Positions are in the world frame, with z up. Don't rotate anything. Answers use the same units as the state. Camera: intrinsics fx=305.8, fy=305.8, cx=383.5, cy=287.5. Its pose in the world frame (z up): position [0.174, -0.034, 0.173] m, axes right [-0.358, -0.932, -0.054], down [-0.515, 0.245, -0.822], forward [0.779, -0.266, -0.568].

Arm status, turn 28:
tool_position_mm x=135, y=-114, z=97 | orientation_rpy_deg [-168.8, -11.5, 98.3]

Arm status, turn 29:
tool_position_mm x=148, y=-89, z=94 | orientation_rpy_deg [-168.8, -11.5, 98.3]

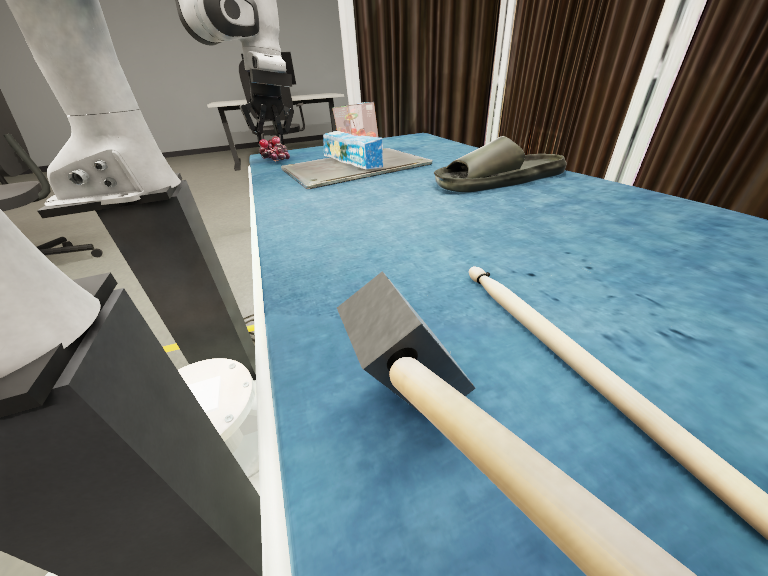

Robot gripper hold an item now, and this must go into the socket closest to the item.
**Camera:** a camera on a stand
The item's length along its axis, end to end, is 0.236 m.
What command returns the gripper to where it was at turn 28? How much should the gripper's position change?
x=-13, y=-25, z=3
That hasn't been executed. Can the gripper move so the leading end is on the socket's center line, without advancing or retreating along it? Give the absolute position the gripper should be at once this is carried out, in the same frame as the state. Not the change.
x=148, y=-93, z=91
